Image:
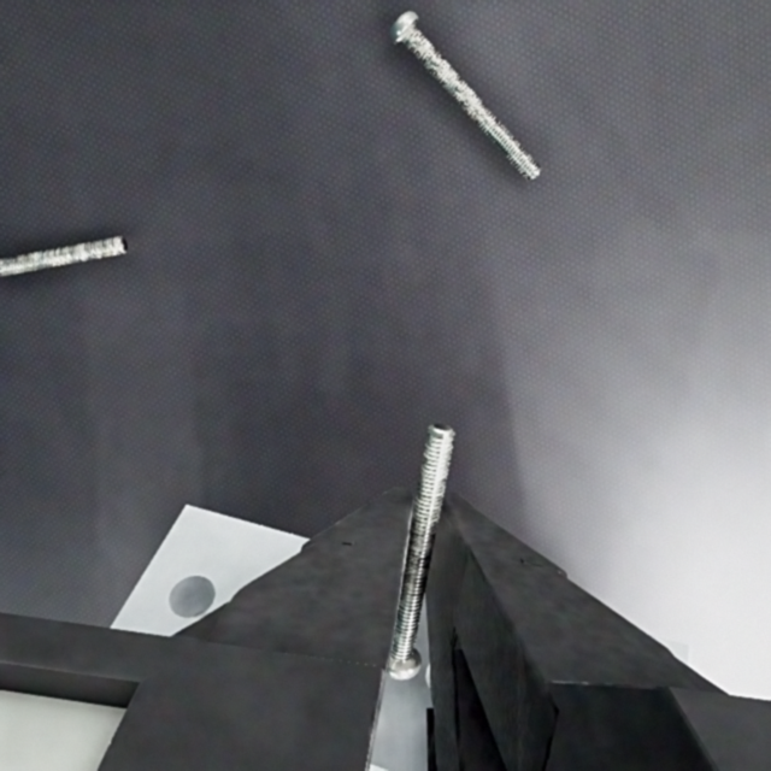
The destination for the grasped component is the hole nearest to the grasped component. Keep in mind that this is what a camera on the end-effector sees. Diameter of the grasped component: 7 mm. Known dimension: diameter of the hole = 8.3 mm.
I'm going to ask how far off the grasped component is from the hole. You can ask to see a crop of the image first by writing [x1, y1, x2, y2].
[290, 490, 560, 760]
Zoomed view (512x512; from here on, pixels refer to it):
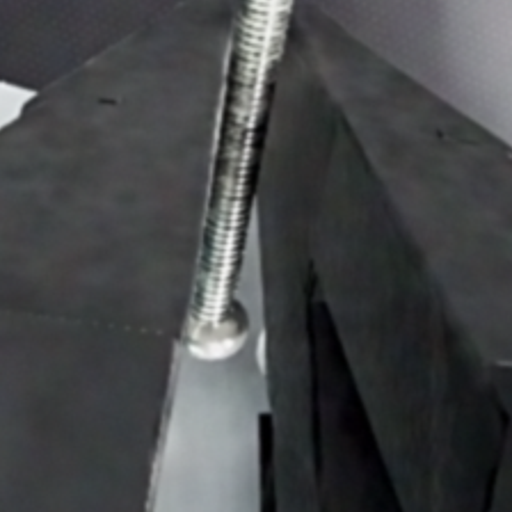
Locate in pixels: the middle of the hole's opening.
(304, 353)
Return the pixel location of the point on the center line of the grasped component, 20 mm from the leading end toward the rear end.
(240, 138)
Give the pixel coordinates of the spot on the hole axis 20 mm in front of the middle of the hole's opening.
(318, 246)
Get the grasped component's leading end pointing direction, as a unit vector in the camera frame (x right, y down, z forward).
[-0.14, 0.93, 0.33]
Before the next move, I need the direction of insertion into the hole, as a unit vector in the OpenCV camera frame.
[0.01, 0.70, 0.71]
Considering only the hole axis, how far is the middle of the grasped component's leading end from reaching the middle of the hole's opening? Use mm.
5.3 mm
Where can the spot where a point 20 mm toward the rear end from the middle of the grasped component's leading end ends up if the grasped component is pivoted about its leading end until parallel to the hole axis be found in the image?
(204, 226)
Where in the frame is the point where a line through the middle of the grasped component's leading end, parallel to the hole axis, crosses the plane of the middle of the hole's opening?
(203, 365)
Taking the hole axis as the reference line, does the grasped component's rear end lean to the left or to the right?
right
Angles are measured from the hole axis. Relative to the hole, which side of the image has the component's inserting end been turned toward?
Left
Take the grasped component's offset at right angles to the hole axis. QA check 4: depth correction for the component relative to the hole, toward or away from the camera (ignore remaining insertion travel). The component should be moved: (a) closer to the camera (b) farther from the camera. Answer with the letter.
b
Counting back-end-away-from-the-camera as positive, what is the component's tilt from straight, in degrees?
26.7 degrees
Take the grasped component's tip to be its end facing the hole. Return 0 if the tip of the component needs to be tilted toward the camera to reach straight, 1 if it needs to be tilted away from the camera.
1
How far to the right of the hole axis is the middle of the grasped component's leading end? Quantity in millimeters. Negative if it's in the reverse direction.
-8.8
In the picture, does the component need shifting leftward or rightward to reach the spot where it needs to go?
It needs shifting rightward.
